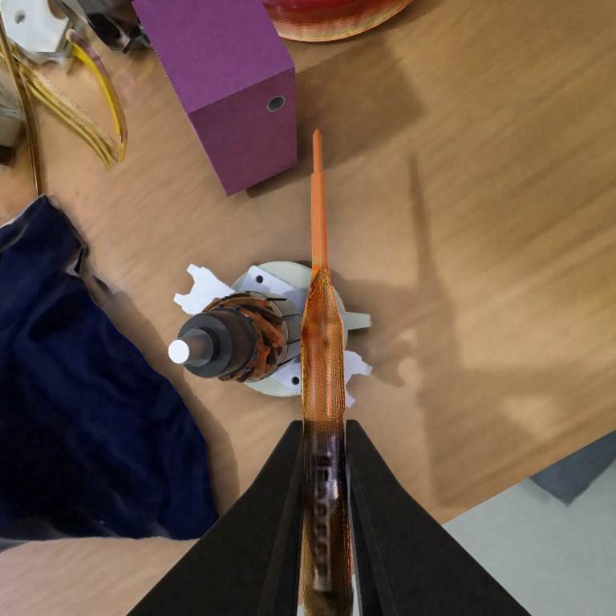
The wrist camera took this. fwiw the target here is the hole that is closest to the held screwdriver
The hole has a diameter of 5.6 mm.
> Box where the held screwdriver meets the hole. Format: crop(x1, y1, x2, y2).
crop(230, 60, 400, 230)
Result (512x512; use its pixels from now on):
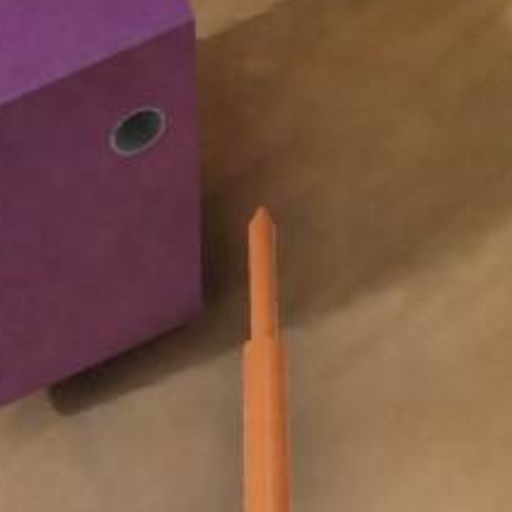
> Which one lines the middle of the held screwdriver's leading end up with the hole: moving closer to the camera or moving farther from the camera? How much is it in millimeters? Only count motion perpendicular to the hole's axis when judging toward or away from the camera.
3.4 mm closer
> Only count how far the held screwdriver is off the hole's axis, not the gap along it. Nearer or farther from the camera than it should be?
farther
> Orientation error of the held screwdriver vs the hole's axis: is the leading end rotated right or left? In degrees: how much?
25 deg right
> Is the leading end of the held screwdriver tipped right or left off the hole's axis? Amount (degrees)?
25 deg right
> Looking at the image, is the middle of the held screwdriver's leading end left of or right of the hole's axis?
right
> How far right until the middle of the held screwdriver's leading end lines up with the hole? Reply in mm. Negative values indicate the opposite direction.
-7.4
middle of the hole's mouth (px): (137, 131)
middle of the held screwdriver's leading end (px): (261, 208)
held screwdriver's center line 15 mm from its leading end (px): (264, 347)
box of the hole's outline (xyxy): [113, 109, 162, 152]
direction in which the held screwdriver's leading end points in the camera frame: [-0.02, -0.99, 0.10]
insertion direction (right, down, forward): [-0.45, -0.89, 0.10]
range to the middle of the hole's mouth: 13.0 cm
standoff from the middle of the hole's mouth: 12.6 mm
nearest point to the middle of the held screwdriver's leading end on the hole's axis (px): (191, 233)
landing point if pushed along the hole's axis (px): (207, 108)
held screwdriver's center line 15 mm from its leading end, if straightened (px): (327, 332)
